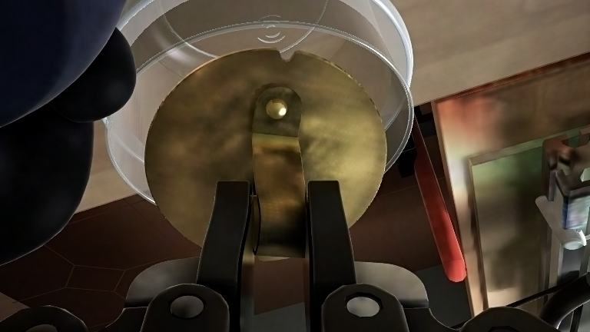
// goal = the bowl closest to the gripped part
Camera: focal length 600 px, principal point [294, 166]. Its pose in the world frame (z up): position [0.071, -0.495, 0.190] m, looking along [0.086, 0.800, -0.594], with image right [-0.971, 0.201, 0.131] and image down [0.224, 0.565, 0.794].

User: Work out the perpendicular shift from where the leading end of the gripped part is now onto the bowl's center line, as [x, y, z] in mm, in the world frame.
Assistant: [2.6, 13.4, 0.0]
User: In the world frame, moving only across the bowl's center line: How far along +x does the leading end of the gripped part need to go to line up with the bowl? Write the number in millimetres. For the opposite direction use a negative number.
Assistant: 2.6
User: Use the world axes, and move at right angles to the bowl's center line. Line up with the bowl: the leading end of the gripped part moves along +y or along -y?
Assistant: +y
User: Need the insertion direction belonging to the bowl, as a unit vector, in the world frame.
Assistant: [0.00, 0.00, -1.00]
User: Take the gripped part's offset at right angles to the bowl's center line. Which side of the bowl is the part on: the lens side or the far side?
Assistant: the lens side
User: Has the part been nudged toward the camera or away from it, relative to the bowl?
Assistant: Toward it
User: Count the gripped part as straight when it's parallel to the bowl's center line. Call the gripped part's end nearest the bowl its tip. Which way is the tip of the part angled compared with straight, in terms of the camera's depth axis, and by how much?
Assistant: Away from the camera, 24°
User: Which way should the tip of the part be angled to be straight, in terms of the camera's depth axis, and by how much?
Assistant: Toward the camera, 24°
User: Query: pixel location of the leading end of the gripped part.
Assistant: [268, 162]
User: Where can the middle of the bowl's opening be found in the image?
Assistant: [264, 143]
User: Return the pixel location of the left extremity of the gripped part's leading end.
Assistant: [147, 179]
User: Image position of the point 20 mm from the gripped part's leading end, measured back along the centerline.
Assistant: [276, 205]
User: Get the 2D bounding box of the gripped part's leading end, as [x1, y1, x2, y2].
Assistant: [145, 46, 385, 257]
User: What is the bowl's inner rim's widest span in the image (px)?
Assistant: 300 px
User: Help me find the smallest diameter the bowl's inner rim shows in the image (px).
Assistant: 192 px
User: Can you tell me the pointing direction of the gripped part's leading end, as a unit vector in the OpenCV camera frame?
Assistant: [-0.13, -0.48, 0.87]
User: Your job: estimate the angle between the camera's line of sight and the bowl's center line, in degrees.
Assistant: 51°
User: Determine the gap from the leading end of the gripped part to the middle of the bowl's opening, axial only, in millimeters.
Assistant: 17.0 mm
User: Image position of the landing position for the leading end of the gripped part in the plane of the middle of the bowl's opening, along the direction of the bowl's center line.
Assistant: [261, 111]
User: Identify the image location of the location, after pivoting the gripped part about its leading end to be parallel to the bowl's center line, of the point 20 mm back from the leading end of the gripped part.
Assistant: [277, 231]
